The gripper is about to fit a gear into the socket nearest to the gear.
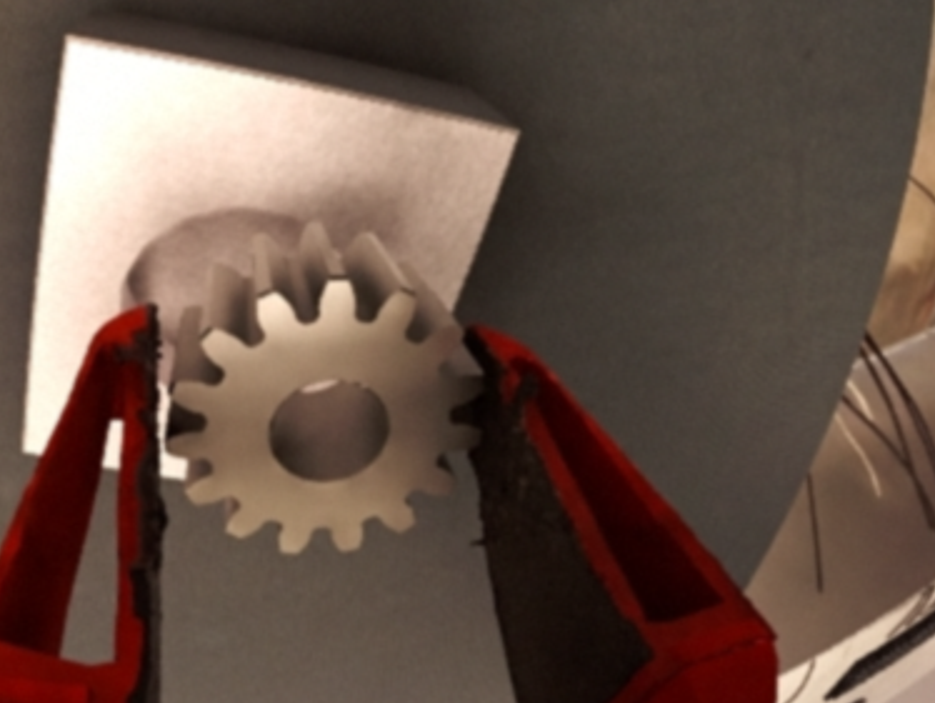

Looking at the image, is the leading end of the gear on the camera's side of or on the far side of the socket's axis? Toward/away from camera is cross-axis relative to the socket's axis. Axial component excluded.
Camera's side
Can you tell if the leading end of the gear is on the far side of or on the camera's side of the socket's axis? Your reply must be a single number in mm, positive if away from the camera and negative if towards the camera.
-5.6
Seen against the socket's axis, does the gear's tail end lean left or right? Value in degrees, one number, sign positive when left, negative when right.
0
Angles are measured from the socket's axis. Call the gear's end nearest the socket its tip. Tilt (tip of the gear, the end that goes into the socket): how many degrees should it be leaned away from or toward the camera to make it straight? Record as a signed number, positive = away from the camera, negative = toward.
-11°
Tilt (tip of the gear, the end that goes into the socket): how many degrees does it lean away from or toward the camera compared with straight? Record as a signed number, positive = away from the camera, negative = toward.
11°
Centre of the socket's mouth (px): [238, 315]
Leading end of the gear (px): [309, 349]
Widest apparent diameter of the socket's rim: 237 px
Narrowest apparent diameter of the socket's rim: 198 px
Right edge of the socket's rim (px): [356, 299]
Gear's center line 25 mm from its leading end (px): [329, 430]
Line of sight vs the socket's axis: 33°
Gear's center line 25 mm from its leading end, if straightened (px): [331, 458]
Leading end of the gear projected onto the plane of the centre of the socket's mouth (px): [295, 282]
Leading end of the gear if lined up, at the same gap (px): [242, 385]
